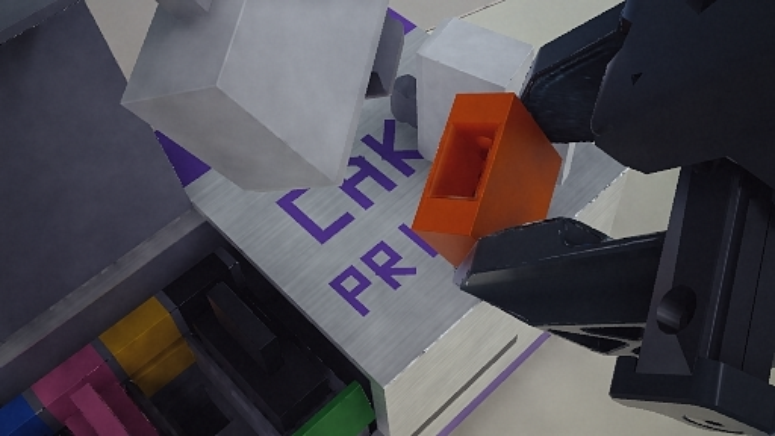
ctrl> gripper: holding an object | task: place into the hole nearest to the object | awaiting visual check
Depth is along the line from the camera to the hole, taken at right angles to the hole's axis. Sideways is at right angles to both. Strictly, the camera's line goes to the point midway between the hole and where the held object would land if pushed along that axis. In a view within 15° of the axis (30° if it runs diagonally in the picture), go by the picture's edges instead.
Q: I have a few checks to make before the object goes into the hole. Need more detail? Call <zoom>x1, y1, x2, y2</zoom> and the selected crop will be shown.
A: <zoom>280, 0, 590, 310</zoom>
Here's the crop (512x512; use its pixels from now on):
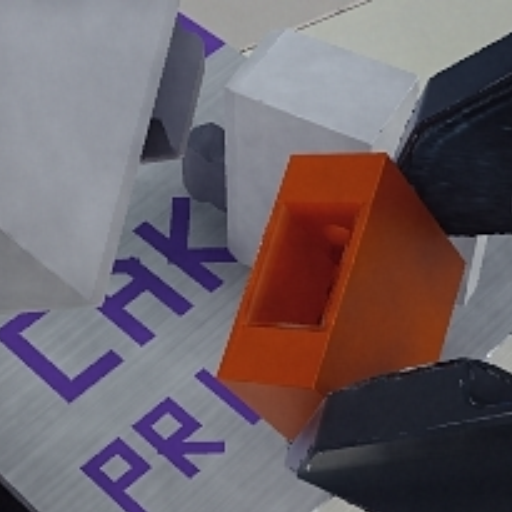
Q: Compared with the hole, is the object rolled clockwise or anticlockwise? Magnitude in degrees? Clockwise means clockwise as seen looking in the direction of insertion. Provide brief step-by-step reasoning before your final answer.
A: Across its leading end, its midline runs from (163, 167) to (187, 69)
Matched to the hole, that would run from (157, 168) to (193, 69)
So it's rolled about 7° anticlockwise
So: 7° anticlockwise
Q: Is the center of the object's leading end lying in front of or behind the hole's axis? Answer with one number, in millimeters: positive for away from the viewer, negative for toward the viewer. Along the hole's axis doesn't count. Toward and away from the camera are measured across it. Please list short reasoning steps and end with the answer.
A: Leading end at (175, 117), hole at (302, 264)
Gap along the axis ≈ 28.9 mm
Pushed straight in, it lands at (299, 247)
Its miss has a component of 14.4 px away from the viewer
Scale that way ≈ 6.15 px/mm
Offset = 14.4 / 6.15 = 2.3 mm
So: 2.3
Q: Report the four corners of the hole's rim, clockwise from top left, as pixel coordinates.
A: (285, 206), (357, 206), (320, 326), (248, 321)
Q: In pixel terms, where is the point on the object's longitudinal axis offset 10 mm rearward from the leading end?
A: (124, 62)
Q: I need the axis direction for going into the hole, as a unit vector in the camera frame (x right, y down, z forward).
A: [0.52, 0.42, 0.74]
